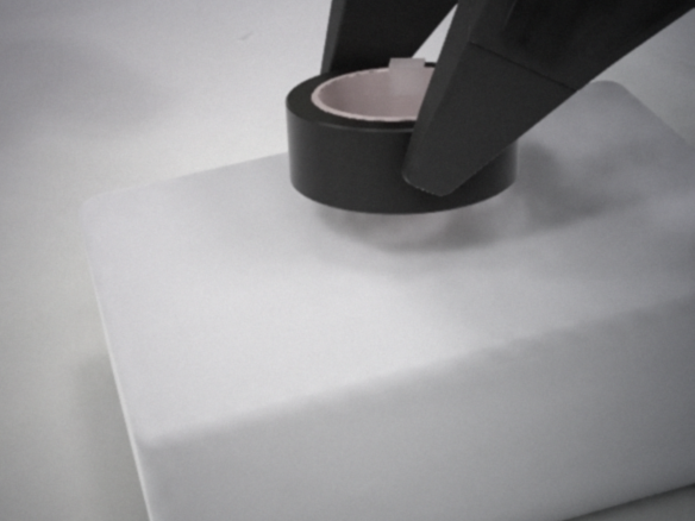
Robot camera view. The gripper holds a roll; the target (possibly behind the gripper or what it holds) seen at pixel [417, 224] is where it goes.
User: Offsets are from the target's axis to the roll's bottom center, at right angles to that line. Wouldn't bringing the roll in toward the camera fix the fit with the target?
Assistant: Yes
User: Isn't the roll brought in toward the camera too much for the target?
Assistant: No
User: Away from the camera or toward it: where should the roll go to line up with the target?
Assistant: Toward it
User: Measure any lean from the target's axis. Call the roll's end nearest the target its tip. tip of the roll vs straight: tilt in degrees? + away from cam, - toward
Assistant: -9°
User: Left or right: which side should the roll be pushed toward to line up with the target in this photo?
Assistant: right
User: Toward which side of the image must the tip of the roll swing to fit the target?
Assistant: Right
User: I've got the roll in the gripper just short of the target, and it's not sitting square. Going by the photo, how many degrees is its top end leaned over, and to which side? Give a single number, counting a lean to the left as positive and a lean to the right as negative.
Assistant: -3°
